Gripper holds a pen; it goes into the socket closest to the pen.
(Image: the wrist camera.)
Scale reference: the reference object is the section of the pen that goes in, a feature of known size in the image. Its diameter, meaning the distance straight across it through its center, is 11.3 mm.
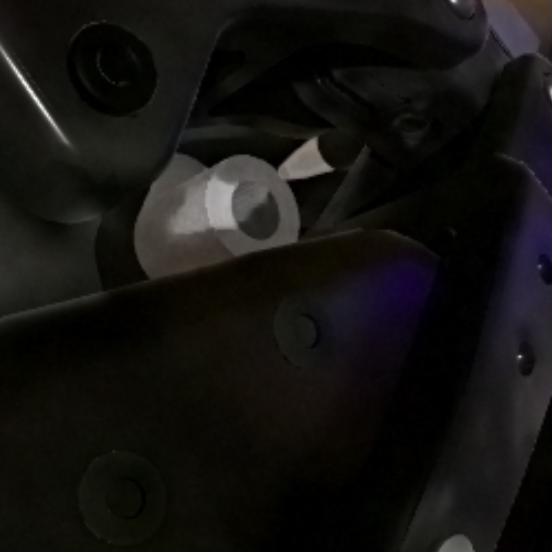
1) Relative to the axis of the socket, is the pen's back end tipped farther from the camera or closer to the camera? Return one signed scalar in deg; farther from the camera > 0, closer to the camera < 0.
1
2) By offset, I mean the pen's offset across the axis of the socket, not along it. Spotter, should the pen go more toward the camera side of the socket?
No
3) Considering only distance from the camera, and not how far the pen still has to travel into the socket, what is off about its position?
It is too close to the camera
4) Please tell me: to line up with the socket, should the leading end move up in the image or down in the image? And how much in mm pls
5.6 mm down
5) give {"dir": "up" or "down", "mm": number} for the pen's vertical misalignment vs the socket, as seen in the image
{"dir": "up", "mm": 5.6}
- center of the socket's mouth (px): [255, 210]
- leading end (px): [283, 173]
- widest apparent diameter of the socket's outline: 62 px
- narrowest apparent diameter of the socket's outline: 45 px
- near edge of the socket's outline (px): [234, 220]
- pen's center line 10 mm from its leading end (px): [312, 159]
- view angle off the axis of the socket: 43°
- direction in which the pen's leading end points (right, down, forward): [-0.64, 0.36, 0.68]
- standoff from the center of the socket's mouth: 22.9 mm
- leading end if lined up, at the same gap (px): [313, 184]
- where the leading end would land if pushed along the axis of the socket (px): [227, 200]
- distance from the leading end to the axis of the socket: 9.6 mm
